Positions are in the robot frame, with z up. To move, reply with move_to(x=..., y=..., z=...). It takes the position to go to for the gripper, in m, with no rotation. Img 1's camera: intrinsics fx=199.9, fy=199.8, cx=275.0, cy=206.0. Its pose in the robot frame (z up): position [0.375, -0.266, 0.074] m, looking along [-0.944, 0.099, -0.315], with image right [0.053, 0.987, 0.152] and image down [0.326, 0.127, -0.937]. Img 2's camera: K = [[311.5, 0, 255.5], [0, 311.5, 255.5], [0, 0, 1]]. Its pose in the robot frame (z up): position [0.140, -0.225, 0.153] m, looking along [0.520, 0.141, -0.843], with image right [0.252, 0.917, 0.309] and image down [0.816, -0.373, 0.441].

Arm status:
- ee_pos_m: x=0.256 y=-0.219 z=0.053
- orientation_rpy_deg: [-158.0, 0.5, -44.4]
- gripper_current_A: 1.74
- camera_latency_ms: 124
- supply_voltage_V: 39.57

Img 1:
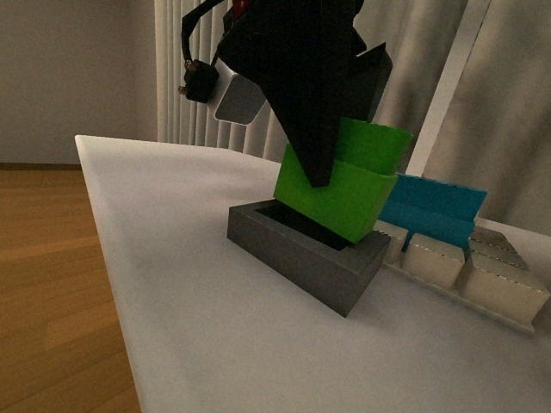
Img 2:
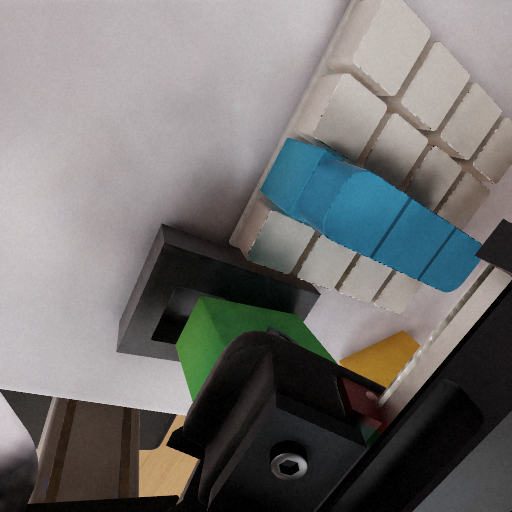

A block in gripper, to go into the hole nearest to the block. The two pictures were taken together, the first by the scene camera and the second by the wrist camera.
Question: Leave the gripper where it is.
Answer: move_to(x=0.256, y=-0.219, z=0.053)
